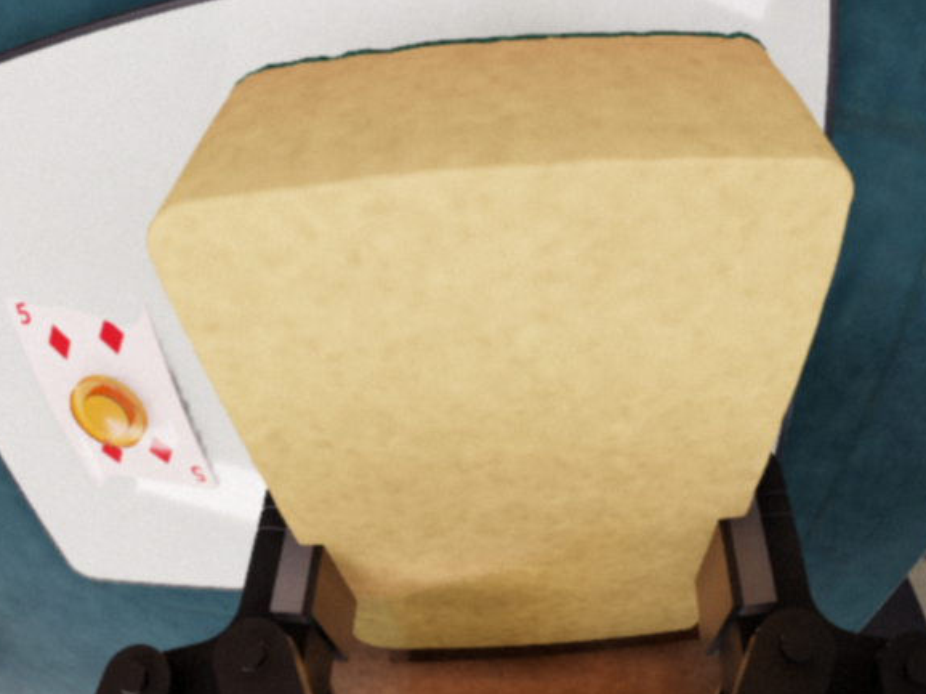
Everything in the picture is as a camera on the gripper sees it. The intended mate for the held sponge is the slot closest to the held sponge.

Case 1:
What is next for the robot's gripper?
Swing the held sponge's tail end 13° away from the camera, pivoting on its leading end. Shift the held sponge 5.8 mm right. Then guide it straight in.
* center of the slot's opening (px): (557, 595)
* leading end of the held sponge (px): (530, 582)
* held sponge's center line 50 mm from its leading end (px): (523, 452)
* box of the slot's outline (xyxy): [388, 528, 732, 662]
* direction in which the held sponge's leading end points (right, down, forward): [0.12, 0.68, 0.73]
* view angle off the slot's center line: 36°
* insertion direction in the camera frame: [0.11, 0.82, 0.56]
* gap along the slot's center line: 5.2 mm
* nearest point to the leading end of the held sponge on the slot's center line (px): (557, 581)
